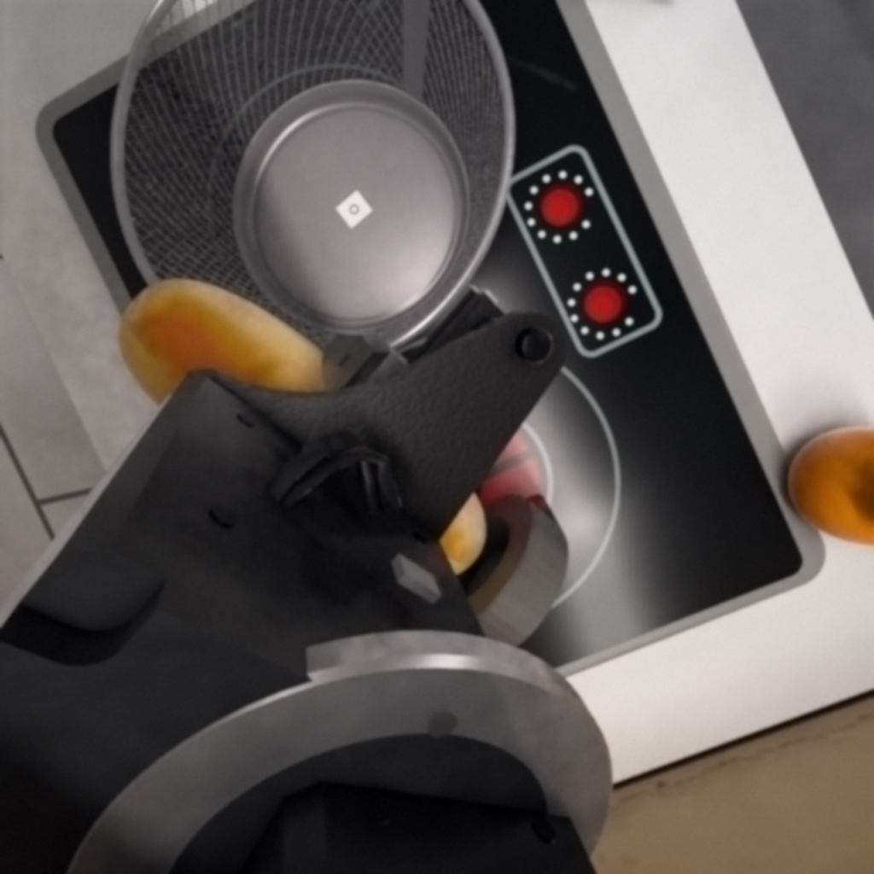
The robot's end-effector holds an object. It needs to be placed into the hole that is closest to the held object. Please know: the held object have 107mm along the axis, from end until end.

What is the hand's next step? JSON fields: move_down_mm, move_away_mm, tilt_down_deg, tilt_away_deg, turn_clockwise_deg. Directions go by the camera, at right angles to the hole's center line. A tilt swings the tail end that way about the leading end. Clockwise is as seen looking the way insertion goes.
{"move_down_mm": 0.4, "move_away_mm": 0.2, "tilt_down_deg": 0, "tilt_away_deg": 1, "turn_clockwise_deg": 0}
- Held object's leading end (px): [470, 554]
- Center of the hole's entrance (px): [473, 558]
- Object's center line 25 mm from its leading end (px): [405, 504]
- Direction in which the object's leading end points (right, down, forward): [0.74, 0.61, 0.28]
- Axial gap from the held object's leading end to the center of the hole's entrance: 1.4 mm
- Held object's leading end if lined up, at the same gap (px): [469, 555]
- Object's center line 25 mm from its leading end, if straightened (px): [405, 504]
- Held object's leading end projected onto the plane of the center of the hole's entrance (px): [474, 557]
